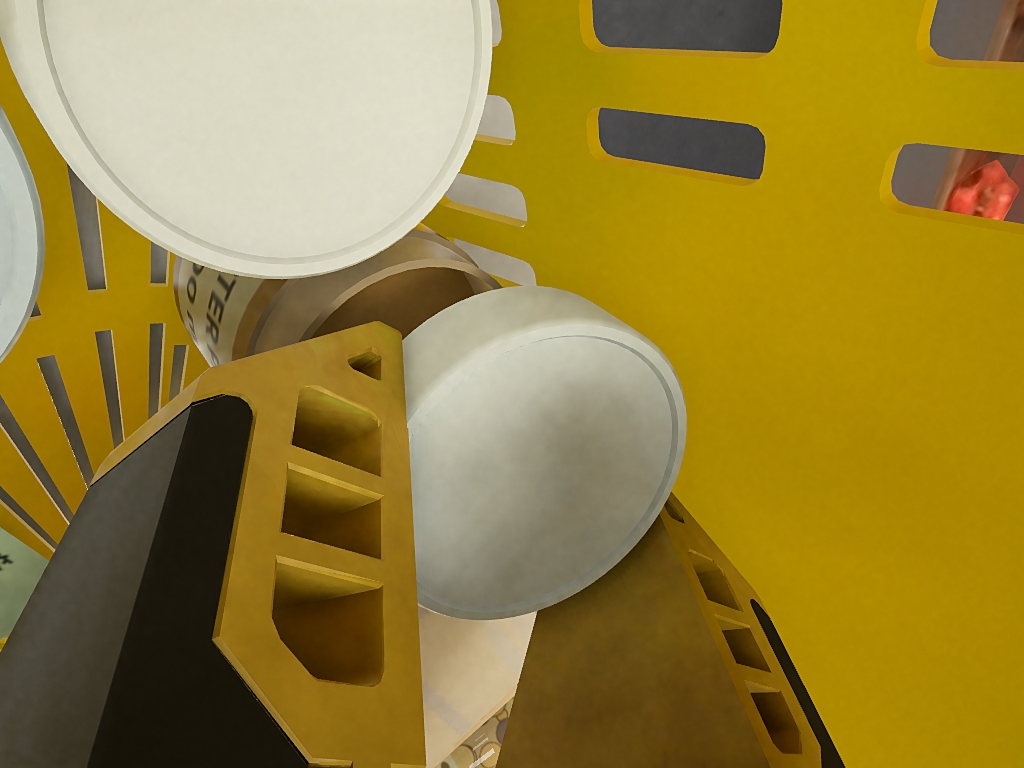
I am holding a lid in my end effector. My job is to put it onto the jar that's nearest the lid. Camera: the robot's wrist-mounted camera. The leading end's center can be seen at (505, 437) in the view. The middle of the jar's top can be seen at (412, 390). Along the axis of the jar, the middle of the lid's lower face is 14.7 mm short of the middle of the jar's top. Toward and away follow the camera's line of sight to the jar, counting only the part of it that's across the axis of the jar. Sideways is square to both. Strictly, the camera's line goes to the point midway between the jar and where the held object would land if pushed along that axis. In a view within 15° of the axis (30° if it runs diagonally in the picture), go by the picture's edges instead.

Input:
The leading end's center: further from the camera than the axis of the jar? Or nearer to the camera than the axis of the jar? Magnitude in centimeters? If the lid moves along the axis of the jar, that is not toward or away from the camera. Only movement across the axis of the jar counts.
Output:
0.9 cm further
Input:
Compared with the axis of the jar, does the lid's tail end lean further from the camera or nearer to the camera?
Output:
nearer
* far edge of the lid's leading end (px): (580, 513)
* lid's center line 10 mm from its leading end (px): (530, 468)
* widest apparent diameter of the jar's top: 282 px
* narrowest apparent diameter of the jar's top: 206 px
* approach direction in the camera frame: [-0.60, -0.47, 0.65]
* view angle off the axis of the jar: 43 deg
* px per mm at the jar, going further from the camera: 4.2
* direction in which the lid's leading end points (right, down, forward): [-0.42, -0.43, 0.80]
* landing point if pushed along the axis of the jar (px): (458, 395)
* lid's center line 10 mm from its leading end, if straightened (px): (541, 469)
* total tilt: 14 deg
